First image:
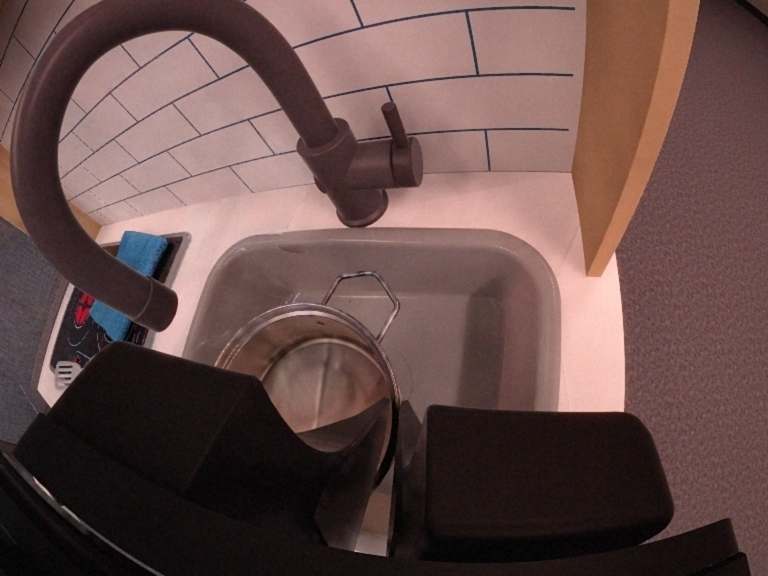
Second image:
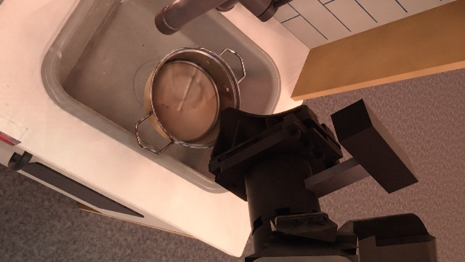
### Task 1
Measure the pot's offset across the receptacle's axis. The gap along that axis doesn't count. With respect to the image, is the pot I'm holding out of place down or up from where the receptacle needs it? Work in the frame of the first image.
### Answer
down
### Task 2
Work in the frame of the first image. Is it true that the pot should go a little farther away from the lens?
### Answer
Yes
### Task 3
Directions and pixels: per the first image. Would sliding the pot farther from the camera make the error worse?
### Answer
No
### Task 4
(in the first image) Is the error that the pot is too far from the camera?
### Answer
No
